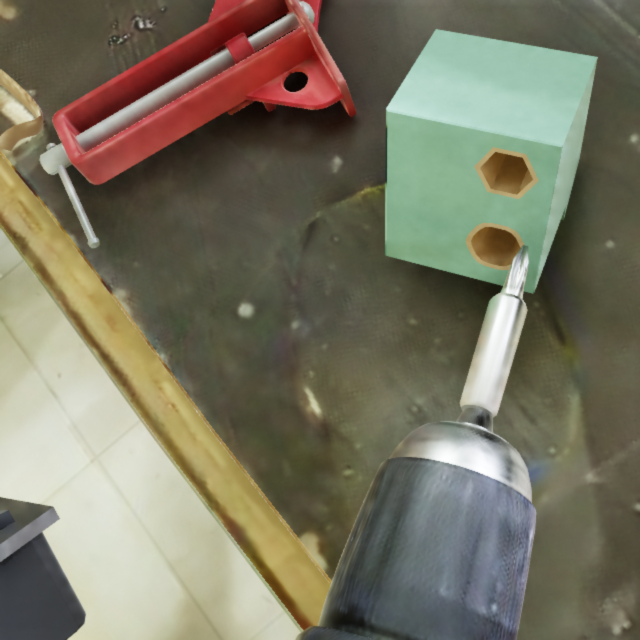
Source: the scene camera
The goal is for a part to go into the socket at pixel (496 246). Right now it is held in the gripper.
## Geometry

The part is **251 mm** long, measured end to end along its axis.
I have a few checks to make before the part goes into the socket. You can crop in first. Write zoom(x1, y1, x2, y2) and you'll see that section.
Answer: zoom(450, 150, 640, 340)
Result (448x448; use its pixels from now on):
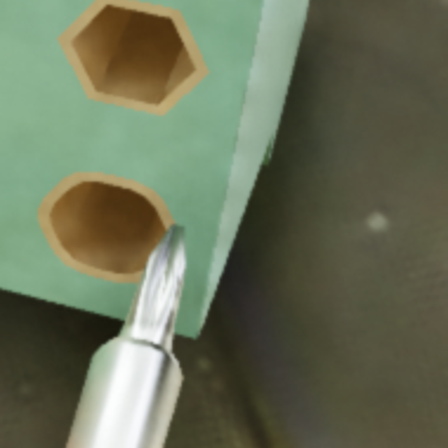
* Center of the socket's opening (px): (108, 228)
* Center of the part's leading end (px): (178, 225)
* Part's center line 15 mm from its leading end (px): (147, 336)
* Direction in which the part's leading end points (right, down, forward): [0.33, -0.85, 0.42]
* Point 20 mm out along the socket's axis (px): (59, 346)
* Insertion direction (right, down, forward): [0.39, -0.70, 0.59]
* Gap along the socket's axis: 3 mm
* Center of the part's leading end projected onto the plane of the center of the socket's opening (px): (184, 210)

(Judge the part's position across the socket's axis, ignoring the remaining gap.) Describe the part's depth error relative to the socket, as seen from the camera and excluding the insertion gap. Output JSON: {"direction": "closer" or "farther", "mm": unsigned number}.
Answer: {"direction": "closer", "mm": 7}

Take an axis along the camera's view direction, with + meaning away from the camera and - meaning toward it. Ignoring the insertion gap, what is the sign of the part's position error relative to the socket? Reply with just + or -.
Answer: -

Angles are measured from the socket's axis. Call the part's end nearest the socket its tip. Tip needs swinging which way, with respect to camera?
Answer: Away from the camera.

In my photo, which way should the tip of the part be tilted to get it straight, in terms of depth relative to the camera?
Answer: Away from the camera

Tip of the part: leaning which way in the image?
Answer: Left

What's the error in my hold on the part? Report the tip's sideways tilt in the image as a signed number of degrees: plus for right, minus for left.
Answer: -5°
